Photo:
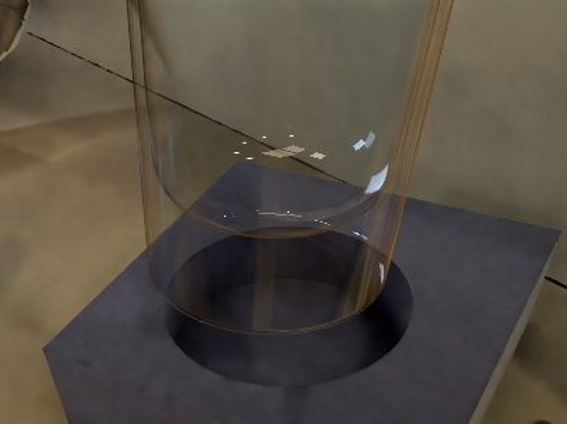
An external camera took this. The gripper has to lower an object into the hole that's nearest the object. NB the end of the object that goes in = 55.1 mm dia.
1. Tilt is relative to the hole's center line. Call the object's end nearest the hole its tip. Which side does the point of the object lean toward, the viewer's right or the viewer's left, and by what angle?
The viewer's left, 4.2°

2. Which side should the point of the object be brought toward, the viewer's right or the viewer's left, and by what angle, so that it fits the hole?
The viewer's right, 4.2°

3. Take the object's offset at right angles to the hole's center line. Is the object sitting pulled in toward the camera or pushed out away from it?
Pushed out away from the camera, 3.8 mm.

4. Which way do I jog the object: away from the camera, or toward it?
toward

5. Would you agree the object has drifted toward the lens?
No

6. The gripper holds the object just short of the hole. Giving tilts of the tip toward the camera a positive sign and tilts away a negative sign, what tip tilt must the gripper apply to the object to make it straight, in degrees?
-5.6°

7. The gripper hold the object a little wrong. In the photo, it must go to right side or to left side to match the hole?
Right side

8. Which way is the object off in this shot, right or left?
It's off to the left.

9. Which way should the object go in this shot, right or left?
It should go right.
